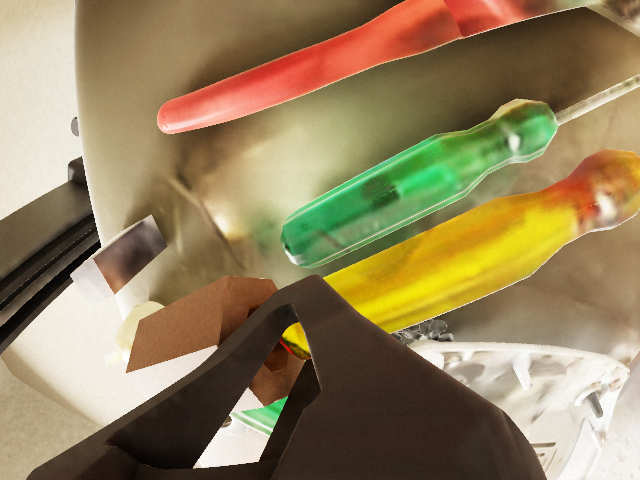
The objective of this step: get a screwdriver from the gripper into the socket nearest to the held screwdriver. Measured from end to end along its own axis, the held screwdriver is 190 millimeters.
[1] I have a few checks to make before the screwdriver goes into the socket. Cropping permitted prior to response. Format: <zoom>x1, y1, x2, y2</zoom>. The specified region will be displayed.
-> <zoom>170, 140, 510, 480</zoom>
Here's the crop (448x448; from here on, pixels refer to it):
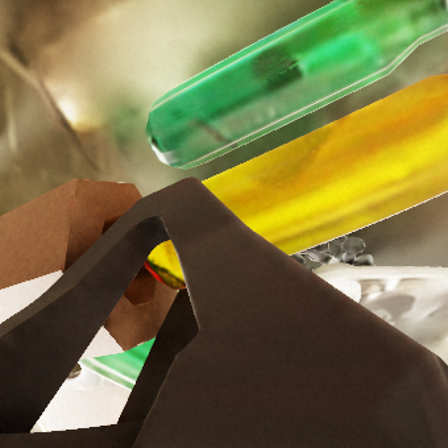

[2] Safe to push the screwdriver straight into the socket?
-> No. Move the screwdriver 6 mm toward the camera. Then slide it straight in.

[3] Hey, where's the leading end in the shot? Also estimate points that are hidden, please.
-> (152, 252)

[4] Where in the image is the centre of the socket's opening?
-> (130, 258)

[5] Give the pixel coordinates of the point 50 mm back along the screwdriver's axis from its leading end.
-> (364, 170)

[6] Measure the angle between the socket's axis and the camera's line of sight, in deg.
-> 54.5 deg

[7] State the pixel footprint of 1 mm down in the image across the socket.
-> 4.5

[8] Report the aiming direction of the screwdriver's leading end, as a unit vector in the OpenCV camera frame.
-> [-0.84, 0.40, 0.37]

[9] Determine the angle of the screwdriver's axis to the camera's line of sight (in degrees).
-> 56.7 deg

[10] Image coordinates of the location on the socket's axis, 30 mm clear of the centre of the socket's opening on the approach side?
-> (253, 213)

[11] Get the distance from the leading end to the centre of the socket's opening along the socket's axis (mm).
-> 2 mm

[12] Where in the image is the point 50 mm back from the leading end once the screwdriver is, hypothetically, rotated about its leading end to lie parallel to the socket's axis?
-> (364, 169)

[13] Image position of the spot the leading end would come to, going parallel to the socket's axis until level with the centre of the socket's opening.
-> (145, 255)

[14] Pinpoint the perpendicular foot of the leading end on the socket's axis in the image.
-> (137, 255)
